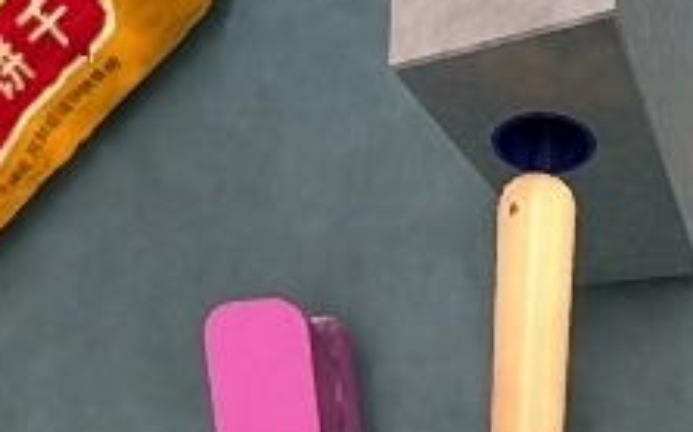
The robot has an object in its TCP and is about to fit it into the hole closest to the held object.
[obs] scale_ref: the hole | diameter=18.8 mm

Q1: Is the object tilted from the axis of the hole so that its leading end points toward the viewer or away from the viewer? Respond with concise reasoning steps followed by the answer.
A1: Leading end at (538, 178)
30 mm back along its center line: (531, 342)
If it were straight, that would be at (530, 338)
The difference has a component of 5.6 px away from the viewer
At about 1.44 px/mm, that's 5.6 / 1.44 = 3.9 mm
Its back end leans asin(3.9 / 30) = 7° that way, so its leading end points toward the viewer
Final answer: Toward
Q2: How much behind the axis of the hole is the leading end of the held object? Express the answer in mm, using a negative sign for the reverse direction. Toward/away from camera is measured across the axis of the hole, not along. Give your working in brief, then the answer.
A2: Leading end at (538, 178), hole at (543, 145)
Gap along the axis ≈ 10.9 mm
Pushed straight in, it lands at (541, 117)
Its miss has a component of 27.4 px toward the viewer
Scale that way ≈ 3.04 px/mm
Offset = 27.4 / 3.04 = 9.0 mm
Final answer: -9.0
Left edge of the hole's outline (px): (497, 143)
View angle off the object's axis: 71°
